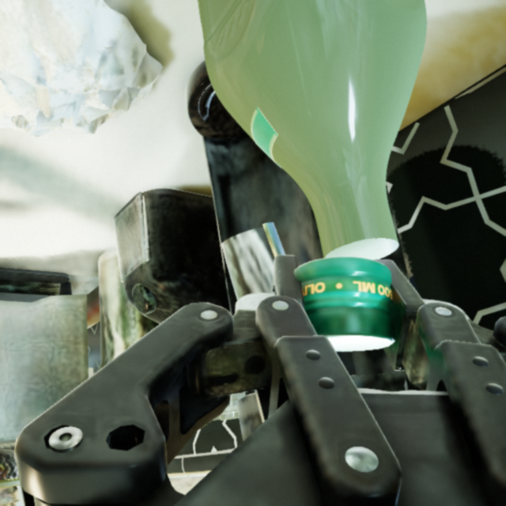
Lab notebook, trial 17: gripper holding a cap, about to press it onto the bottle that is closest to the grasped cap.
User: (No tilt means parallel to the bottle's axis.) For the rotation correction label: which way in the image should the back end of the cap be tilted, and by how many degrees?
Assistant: Right, 10°
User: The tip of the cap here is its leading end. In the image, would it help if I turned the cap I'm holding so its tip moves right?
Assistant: No
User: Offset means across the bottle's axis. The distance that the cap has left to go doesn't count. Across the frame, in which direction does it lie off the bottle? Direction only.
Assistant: left
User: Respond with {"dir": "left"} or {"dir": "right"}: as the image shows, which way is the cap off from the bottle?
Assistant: {"dir": "left"}
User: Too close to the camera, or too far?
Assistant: Too close.
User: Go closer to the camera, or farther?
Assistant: Farther.
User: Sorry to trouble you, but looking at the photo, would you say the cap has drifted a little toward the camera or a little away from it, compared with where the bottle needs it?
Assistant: toward
